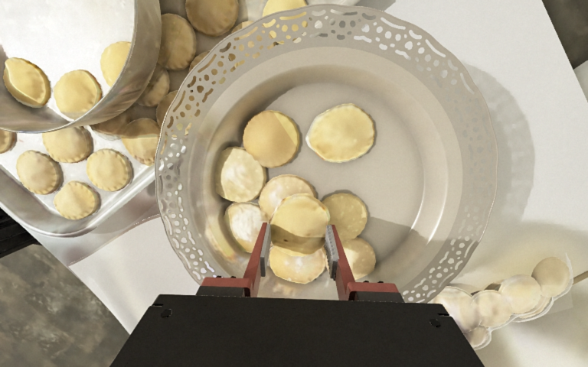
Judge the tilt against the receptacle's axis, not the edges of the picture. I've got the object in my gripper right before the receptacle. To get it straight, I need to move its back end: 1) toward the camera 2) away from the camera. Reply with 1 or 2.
1

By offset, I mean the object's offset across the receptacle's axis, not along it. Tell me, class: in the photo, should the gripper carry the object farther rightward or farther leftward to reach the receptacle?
It should carry it farther rightward.

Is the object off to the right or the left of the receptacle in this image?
The left

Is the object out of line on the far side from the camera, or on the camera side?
On the far side from the camera, 20 mm.

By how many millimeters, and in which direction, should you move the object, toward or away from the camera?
20 mm toward the camera
